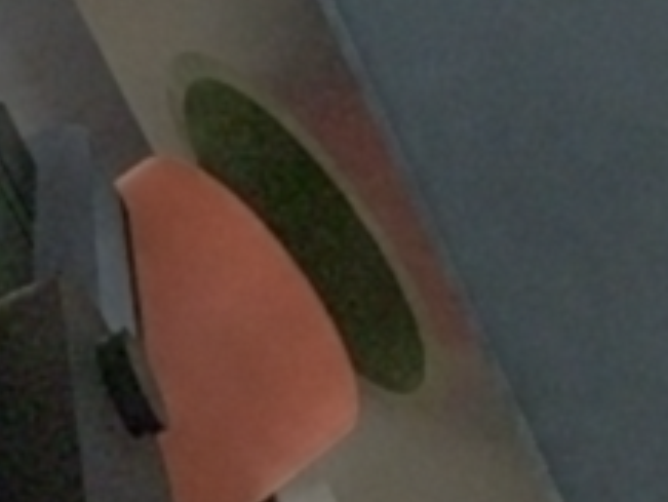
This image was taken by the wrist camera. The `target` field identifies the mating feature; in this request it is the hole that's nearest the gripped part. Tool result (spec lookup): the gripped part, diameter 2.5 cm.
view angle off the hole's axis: 72.7°
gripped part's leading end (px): (245, 294)
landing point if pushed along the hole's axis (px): (276, 272)
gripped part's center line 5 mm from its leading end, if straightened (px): (192, 331)
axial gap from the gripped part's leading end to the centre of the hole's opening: 2.9 mm

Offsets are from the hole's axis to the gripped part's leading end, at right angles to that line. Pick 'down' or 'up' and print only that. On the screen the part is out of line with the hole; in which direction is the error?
down

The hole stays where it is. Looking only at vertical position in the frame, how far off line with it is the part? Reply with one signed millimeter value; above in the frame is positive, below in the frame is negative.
-1.2 mm
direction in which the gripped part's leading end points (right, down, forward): [0.79, -0.52, 0.32]
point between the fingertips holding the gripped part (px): (64, 427)

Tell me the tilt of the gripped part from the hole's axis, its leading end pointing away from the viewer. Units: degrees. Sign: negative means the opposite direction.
4.2

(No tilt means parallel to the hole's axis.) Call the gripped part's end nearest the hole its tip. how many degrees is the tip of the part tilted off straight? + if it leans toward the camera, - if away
-4.2°
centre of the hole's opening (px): (297, 236)
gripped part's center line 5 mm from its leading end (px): (194, 331)

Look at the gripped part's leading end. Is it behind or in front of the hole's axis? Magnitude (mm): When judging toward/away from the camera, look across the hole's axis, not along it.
9.7 mm behind

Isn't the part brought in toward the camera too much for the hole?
No
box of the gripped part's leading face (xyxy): [141, 153, 360, 432]
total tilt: 4.3°
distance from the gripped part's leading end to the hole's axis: 9.8 mm
